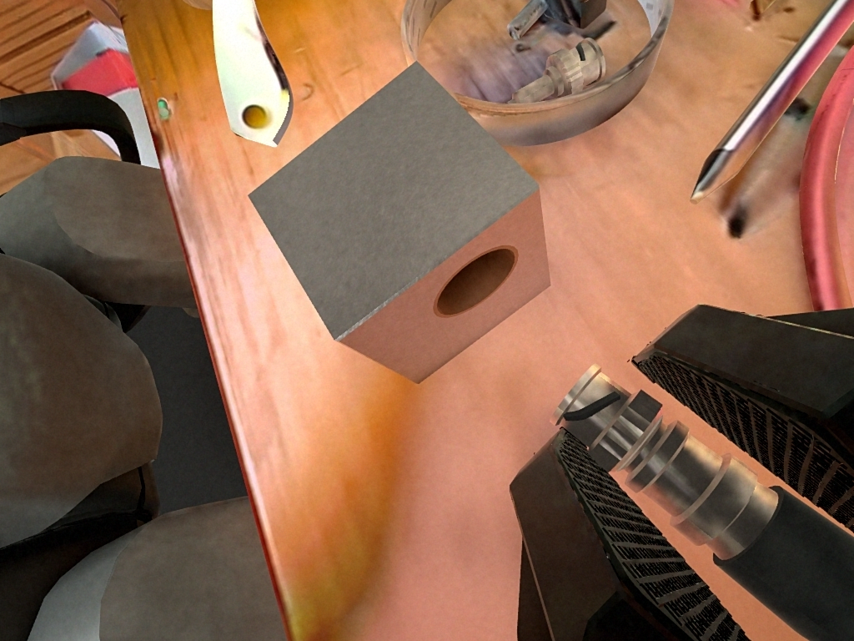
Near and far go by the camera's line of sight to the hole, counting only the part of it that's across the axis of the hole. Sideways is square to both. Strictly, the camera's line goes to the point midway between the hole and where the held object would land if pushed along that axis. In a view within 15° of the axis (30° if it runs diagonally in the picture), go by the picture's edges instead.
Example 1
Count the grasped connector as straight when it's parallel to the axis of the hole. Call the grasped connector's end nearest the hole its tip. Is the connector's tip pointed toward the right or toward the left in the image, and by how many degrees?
Toward the left, 14°
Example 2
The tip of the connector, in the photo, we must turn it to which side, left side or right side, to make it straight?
right
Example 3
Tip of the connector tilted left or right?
Left
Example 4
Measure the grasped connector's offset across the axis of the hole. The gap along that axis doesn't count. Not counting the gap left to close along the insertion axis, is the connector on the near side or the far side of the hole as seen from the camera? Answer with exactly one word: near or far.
near
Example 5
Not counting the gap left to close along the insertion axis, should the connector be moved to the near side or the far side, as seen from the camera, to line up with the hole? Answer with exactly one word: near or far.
far
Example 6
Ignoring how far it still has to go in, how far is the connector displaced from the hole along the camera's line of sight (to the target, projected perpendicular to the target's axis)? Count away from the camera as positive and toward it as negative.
-6 mm
